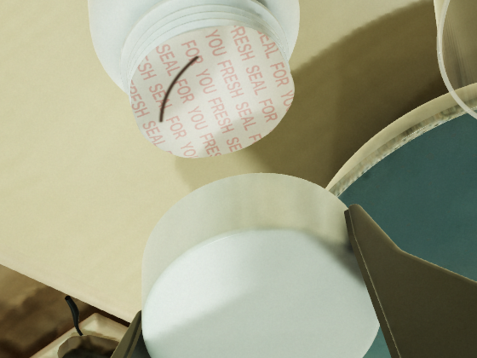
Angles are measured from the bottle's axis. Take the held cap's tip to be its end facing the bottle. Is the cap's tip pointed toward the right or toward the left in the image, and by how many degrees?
Toward the right, 2°

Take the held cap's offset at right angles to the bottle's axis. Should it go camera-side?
Yes.

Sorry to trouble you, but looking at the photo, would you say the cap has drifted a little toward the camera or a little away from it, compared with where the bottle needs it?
away

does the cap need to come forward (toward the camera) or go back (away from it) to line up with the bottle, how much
forward, 9.9 mm

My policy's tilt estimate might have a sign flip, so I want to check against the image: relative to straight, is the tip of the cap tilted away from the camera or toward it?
The tip is tilted away from the camera.

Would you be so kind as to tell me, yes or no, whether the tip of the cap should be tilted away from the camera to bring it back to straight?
No

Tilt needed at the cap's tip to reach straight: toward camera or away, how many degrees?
Toward, 14°
